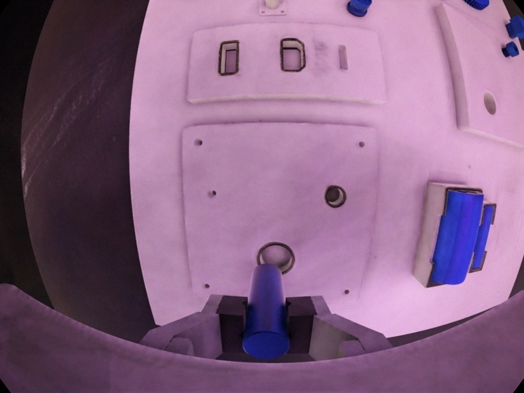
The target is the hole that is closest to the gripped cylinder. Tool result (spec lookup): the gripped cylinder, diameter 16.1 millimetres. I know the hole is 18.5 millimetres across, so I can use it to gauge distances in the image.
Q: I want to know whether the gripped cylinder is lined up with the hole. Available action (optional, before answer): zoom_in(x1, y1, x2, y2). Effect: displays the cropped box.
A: zoom_in(220, 210, 390, 380)
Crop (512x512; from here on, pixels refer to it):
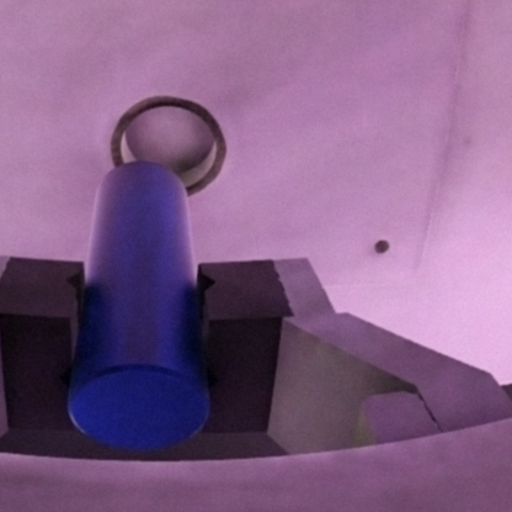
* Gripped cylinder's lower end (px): (141, 199)
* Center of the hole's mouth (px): (168, 150)
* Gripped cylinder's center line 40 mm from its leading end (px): (138, 359)
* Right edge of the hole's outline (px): (216, 156)
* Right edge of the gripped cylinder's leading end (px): (187, 203)
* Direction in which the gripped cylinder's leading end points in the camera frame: [0.03, -0.18, 0.98]
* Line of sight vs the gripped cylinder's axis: 31 degrees
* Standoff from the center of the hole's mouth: 15.0 mm
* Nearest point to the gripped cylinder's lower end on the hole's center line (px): (164, 187)
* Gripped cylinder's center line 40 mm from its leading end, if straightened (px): (113, 353)
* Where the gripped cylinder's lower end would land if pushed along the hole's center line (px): (148, 161)
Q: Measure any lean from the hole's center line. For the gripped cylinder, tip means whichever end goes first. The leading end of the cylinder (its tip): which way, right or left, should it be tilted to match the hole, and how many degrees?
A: Right, 4°
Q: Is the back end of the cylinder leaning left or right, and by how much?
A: Right, 4°
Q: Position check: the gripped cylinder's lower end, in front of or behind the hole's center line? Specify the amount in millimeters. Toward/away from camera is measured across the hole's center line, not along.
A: Behind, 3.0 mm
